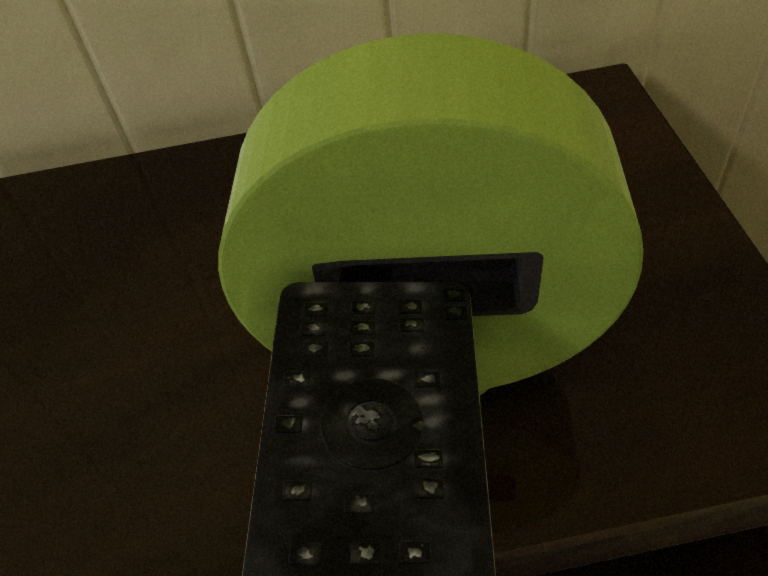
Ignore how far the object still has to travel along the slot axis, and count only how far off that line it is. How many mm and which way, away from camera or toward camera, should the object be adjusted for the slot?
2.0 mm toward the camera.

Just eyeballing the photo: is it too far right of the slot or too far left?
It's too far left.

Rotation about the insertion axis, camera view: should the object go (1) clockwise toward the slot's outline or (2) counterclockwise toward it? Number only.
2
